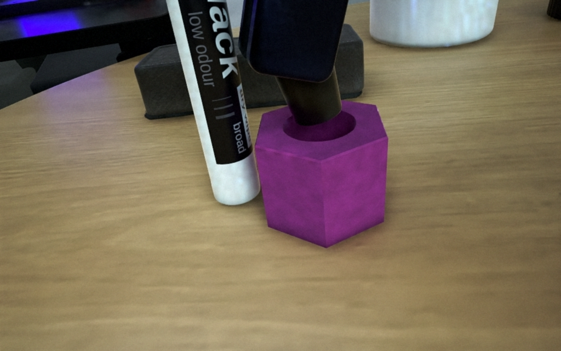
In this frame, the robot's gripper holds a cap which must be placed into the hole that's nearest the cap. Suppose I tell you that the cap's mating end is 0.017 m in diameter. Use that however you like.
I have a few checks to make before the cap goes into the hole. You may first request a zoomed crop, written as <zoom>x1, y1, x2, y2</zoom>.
<zoom>250, 30, 410, 190</zoom>
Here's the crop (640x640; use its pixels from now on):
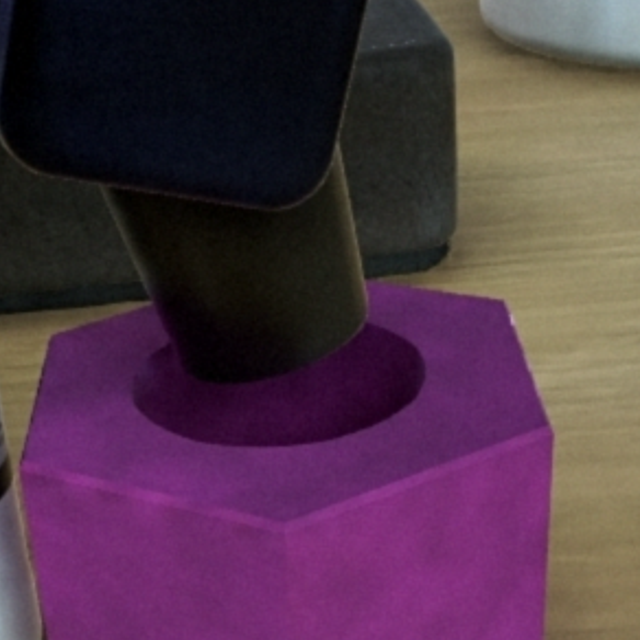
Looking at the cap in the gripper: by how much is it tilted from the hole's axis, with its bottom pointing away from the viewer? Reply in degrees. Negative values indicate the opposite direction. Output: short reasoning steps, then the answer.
If it were straight, the cap would be seen about 65° from end-on
It's seen about 66° from end-on
Its back end leans 66 - 65 = 1° away from the viewer, so its bottom points toward the viewer
=> -1
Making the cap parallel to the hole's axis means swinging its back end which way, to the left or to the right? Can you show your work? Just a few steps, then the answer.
Bottom at (273, 335)
10 mm back along its center line: (236, 216)
If it were straight, that would be at (266, 210)
The difference has a component of 29.9 px to the left
At about 13.64 px/mm, that's 29.9 / 13.64 = 2.2 mm
Its back end leans asin(2.2 / 10) = 13° that way, so its bottom points to the right
=> right
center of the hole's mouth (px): (277, 375)
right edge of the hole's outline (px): (426, 364)
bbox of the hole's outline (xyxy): [132, 314, 424, 447]
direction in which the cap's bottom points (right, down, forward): [0.33, 0.80, 0.51]
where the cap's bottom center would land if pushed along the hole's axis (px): (276, 373)
